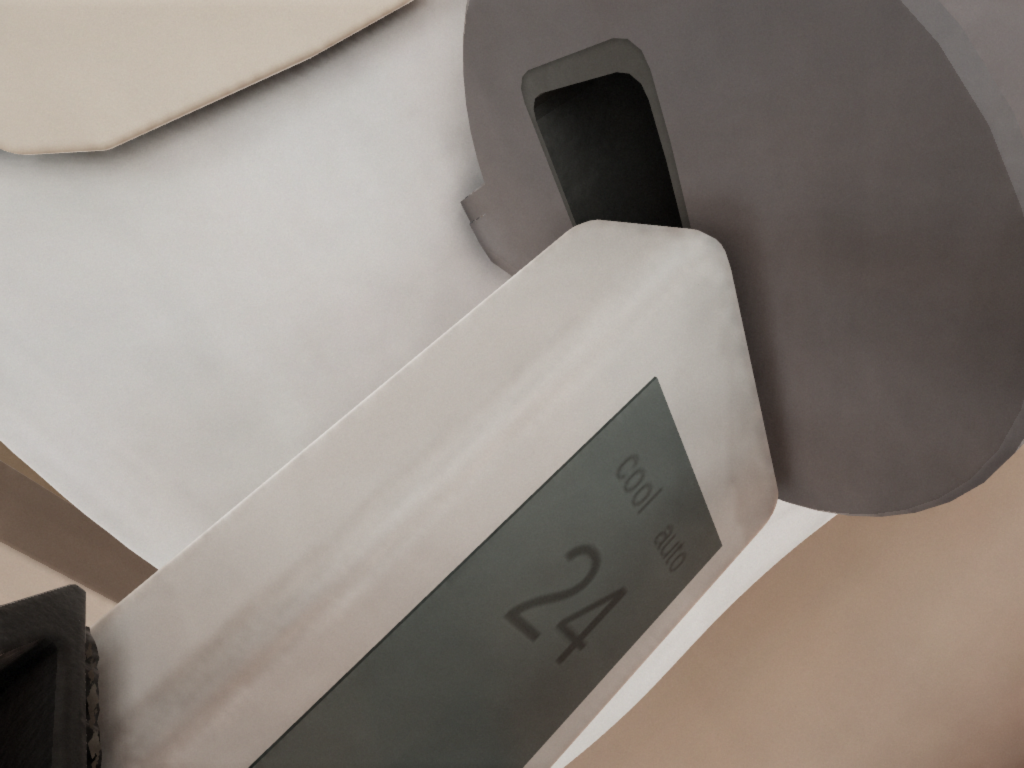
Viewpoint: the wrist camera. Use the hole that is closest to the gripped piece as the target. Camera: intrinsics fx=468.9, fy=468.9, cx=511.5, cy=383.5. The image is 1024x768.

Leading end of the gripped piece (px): (704, 370)
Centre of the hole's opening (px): (638, 278)
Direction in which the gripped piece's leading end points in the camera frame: [0.73, -0.65, 0.19]
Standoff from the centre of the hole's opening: 4.7 mm
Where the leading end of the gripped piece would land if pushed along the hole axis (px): (728, 349)

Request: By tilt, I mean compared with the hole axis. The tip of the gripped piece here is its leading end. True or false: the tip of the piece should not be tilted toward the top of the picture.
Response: True

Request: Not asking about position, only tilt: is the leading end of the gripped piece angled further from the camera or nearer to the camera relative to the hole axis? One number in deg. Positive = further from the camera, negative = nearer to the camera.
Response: +1

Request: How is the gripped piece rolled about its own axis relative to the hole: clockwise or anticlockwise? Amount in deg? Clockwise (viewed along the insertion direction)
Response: 2 deg clockwise

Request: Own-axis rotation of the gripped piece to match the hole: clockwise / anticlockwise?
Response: Anticlockwise

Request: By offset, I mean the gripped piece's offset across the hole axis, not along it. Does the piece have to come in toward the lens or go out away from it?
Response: out

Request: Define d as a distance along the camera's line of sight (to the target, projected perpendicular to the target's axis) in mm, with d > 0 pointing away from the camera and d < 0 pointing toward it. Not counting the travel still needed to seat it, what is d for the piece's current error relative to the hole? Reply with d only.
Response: -6.0
